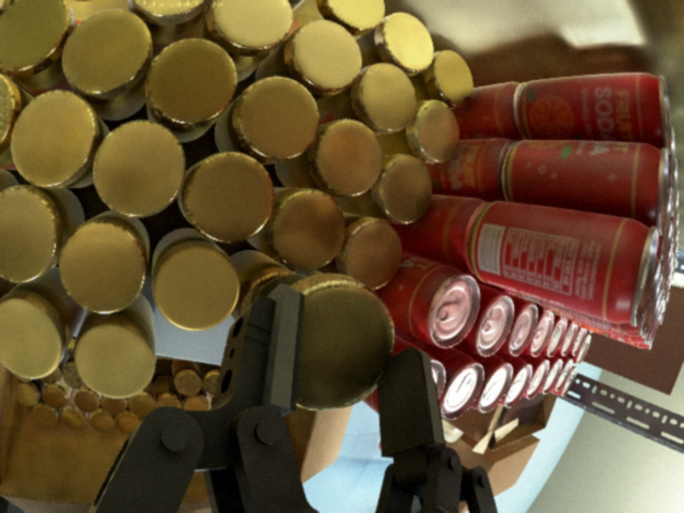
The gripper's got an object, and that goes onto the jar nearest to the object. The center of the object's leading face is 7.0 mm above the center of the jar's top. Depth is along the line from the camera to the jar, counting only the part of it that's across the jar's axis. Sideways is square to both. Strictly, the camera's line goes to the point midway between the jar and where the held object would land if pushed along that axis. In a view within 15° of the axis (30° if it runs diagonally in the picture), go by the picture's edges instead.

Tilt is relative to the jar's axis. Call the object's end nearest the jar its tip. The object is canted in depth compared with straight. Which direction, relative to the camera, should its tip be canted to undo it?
Toward the camera
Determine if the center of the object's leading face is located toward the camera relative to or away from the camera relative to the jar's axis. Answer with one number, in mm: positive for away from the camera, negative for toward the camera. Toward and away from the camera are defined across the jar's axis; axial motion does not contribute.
-27
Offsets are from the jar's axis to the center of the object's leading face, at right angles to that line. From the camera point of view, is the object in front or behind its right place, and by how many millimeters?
In front, 27 mm
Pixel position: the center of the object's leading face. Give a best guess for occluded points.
(324, 340)
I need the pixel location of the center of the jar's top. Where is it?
(352, 367)
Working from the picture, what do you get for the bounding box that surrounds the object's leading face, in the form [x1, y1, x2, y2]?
[256, 272, 382, 399]
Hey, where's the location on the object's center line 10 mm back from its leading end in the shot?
(335, 350)
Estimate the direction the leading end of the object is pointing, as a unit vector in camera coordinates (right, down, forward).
[-0.43, -0.13, 0.89]
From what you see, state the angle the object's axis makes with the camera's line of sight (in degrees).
31 degrees
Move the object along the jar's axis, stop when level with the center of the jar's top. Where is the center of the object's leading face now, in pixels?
(315, 333)
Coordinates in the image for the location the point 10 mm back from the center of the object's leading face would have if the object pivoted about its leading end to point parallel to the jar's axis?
(337, 351)
